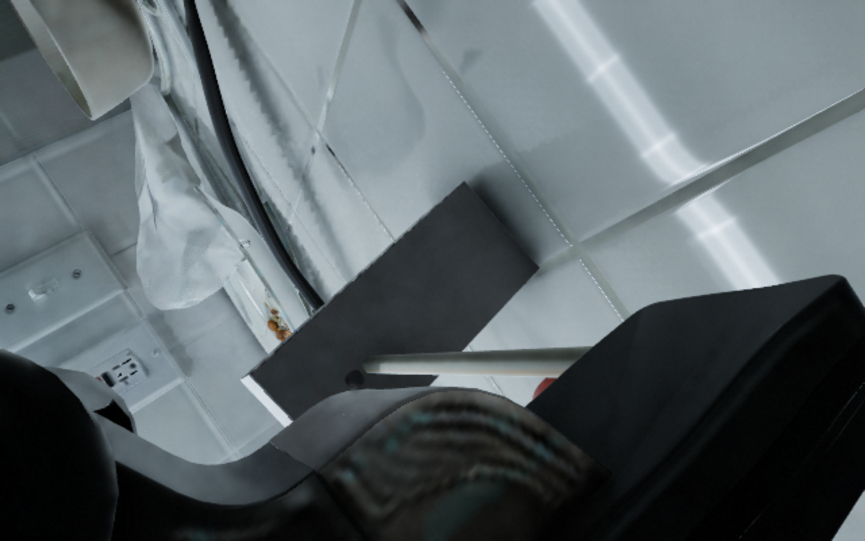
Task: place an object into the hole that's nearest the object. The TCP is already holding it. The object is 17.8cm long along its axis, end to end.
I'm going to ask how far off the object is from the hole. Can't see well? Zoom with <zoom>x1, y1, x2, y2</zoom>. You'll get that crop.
<zoom>290, 280, 430, 420</zoom>
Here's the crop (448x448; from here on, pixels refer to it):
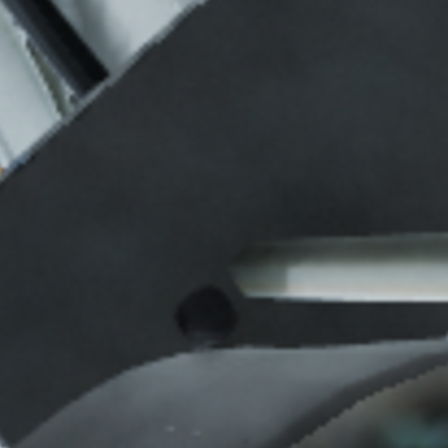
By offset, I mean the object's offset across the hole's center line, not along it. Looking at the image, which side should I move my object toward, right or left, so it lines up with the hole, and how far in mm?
Left, 3.1 mm
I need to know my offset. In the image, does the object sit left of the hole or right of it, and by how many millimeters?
Right of it, 3.1 mm
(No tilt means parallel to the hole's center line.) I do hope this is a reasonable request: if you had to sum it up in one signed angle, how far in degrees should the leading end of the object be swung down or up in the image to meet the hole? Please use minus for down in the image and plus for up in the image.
-3°
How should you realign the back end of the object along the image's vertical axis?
Tilt it up
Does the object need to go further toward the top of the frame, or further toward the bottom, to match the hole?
Further toward the bottom
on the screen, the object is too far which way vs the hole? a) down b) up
b
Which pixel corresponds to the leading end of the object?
(256, 269)
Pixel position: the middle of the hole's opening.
(206, 317)
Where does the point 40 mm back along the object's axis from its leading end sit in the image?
(416, 267)
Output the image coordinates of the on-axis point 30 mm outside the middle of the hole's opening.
(301, 304)
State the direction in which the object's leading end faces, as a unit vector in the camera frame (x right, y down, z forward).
[-0.36, 0.14, 0.92]
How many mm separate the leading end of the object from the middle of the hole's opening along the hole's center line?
Unclear when looking along the axis: probably 0 to 12 mm. A side view would settle it.
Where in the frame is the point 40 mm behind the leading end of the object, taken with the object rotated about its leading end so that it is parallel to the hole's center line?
(407, 237)
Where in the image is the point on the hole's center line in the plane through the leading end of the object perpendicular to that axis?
(220, 315)
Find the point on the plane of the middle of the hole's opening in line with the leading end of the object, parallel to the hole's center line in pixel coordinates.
(242, 272)
